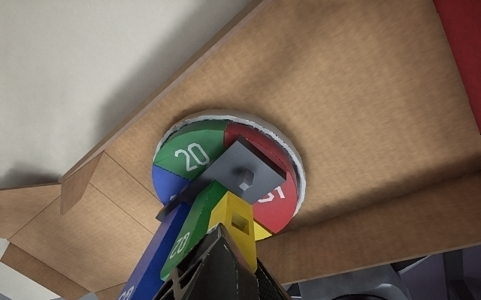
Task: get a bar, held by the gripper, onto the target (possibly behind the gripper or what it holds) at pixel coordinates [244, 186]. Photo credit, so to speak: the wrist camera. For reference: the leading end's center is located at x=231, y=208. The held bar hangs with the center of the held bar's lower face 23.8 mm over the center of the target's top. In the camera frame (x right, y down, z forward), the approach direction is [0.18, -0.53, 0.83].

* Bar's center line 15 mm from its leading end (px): x=230, y=229
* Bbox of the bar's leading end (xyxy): [211, 190, 252, 225]
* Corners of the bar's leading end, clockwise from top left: x=228, y=190, x=252, y=205, x=235, y=225, x=211, y=211
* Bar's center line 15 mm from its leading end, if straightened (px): x=224, y=235
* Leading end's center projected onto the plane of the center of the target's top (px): x=240, y=176
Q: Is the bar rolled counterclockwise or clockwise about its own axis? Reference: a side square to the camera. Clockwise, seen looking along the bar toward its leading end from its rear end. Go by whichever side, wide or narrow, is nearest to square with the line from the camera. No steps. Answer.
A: Clockwise
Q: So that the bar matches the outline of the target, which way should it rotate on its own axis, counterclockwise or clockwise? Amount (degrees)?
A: Clockwise, 5.4 degrees
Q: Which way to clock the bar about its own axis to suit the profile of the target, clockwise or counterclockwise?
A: Clockwise
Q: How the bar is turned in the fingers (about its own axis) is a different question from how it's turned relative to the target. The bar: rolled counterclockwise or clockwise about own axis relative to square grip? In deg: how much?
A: Counterclockwise, 14.2 degrees
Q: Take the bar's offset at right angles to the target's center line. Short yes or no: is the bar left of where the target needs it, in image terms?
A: Yes
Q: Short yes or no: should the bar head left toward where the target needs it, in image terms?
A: No
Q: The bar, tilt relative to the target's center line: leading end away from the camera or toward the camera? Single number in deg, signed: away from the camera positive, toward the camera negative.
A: 15.4
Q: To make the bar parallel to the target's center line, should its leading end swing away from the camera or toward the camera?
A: Toward
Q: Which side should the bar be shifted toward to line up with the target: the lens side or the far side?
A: the far side
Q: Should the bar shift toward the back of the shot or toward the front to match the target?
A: Toward the back
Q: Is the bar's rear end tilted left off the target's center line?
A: No
